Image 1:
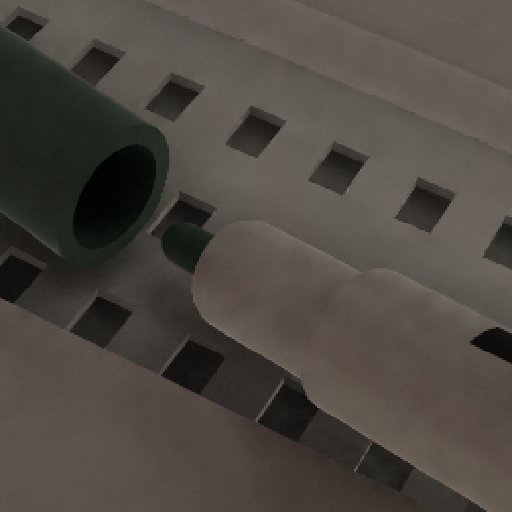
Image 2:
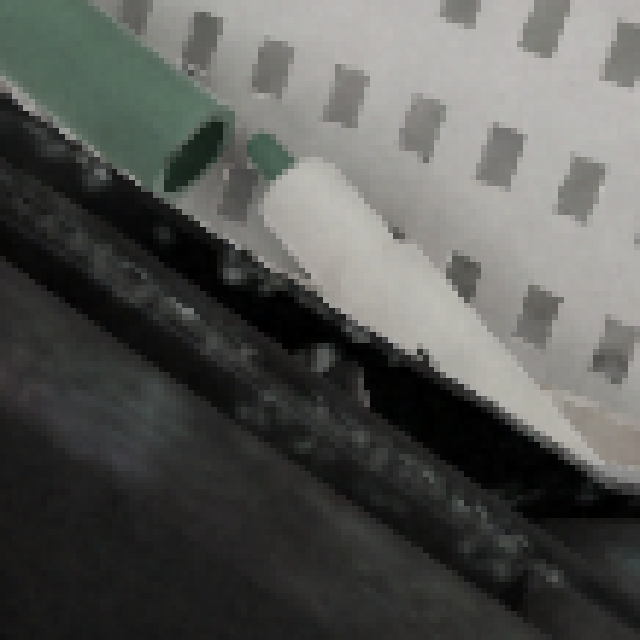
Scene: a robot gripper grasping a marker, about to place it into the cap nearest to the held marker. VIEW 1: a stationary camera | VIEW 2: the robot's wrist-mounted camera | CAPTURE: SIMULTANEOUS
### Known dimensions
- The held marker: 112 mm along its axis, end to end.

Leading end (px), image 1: x=171, y=237
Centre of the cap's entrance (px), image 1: x=115, y=197
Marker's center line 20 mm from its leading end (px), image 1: x=327, y=324
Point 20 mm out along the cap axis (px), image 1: x=287, y=319
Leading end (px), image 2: x=255, y=138
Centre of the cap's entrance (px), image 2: x=194, y=156
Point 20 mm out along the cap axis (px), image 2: x=328, y=262
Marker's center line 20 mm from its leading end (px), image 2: x=356, y=261
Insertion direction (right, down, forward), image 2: [-0.77, -0.61, 0.21]
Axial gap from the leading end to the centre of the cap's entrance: 3.2 mm
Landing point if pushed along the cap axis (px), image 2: x=233, y=122
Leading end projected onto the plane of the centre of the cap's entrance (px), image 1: x=146, y=219

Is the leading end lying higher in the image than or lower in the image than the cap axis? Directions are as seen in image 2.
Higher

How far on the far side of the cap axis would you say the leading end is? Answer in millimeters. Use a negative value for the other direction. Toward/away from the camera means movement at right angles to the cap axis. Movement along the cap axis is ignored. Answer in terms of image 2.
3.1

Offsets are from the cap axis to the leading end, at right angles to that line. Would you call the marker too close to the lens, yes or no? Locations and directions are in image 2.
No

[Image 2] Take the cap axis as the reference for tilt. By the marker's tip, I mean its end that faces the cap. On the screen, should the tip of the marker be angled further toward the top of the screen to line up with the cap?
No

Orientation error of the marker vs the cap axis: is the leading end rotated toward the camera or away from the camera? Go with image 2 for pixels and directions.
Away

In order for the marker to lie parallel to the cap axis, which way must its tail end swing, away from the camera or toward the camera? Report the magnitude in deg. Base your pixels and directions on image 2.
Away, 11°
